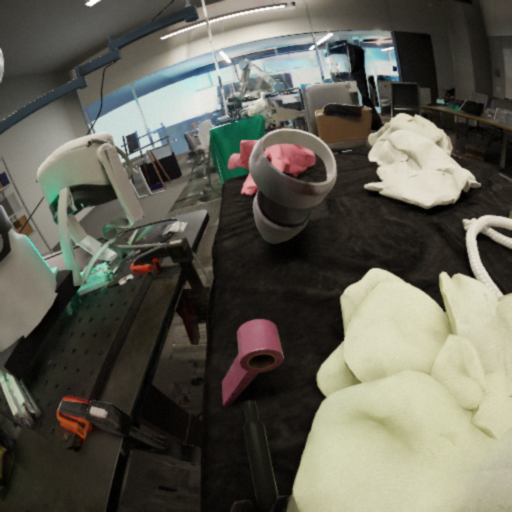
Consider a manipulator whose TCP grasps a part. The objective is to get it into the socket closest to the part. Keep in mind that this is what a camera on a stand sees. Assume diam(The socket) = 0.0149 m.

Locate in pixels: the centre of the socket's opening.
(261, 361)

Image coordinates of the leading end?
(249, 401)

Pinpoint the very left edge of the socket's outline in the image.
(248, 363)

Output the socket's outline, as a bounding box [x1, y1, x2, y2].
[248, 354, 275, 368]

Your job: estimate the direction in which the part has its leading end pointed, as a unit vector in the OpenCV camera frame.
[-0.16, -0.71, 0.69]

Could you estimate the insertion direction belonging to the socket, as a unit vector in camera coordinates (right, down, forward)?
[-0.12, -0.55, 0.82]

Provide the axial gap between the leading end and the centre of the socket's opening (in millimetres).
24.0

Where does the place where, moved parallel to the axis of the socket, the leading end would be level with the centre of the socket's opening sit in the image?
(245, 363)

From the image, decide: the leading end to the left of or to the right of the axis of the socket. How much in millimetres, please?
9.4 mm left

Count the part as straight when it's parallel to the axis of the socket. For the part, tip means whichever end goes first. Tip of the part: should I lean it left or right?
Right.

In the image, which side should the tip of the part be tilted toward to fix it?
Right

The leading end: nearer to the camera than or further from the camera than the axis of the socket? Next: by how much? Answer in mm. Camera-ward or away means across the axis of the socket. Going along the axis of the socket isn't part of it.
0.8 mm nearer

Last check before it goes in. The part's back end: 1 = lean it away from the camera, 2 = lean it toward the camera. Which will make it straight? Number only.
2

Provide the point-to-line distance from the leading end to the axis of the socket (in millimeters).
9.4
